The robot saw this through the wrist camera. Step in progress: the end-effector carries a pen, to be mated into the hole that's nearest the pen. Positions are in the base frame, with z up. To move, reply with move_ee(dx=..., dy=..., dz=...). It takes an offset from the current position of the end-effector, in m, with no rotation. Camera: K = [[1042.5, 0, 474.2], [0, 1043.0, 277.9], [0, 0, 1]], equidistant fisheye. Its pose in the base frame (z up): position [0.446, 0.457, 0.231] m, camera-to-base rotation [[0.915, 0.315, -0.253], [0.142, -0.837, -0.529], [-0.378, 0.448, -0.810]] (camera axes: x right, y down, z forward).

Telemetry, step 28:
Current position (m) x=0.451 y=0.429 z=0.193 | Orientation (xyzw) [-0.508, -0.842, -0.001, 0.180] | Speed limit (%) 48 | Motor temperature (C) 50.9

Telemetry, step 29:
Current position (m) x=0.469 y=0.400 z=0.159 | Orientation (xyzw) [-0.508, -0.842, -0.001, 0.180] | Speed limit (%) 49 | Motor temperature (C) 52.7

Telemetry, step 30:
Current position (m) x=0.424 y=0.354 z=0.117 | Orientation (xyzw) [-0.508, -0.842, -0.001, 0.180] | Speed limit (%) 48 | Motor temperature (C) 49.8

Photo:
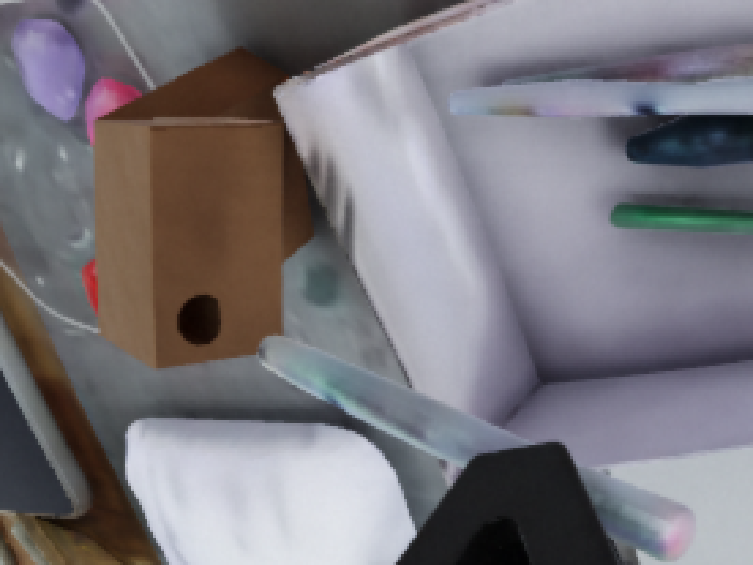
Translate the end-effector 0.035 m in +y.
move_ee(dx=0.000, dy=0.035, dz=0.000)

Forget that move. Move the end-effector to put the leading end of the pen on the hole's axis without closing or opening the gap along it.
move_ee(dx=-0.002, dy=0.002, dz=0.002)

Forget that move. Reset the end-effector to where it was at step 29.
move_ee(dx=0.045, dy=0.046, dz=0.042)

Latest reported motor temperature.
49.8 C
